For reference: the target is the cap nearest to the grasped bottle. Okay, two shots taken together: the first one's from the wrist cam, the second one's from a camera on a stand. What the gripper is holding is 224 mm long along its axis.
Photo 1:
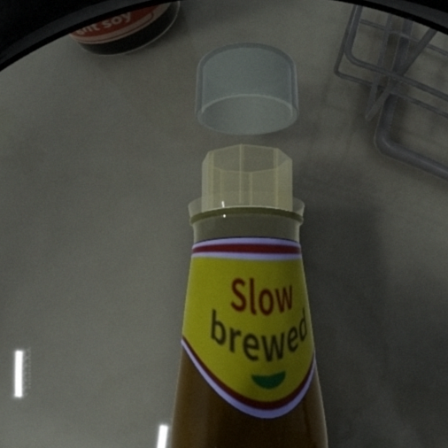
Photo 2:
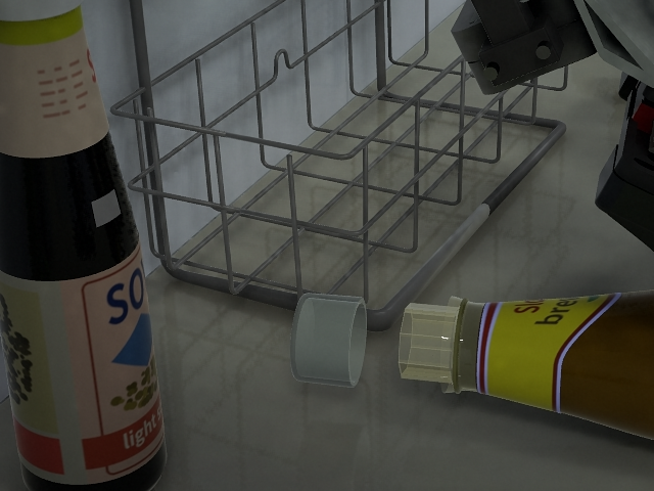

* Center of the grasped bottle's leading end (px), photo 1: [246, 160]
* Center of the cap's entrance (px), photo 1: [246, 116]
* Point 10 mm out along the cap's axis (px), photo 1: [247, 143]
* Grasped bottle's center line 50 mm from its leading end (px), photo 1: [247, 322]
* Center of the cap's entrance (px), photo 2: [357, 342]
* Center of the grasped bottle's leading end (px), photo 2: [405, 340]
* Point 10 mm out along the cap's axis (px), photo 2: [385, 345]
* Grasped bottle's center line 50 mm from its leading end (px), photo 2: [550, 353]
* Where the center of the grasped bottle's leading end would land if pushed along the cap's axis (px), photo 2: [357, 335]
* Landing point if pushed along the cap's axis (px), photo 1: [246, 112]
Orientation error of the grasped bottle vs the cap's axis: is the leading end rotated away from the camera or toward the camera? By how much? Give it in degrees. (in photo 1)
Away, 1°
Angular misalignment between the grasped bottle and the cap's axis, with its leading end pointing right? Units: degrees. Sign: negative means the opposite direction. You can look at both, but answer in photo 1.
1
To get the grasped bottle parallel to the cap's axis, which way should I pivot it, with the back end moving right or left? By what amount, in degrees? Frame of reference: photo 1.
Right, 1°
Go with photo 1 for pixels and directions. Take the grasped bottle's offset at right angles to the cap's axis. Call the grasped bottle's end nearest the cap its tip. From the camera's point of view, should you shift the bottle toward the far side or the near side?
The far side
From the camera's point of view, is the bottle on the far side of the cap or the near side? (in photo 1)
The near side
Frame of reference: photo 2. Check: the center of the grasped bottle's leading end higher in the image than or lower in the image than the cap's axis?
Higher
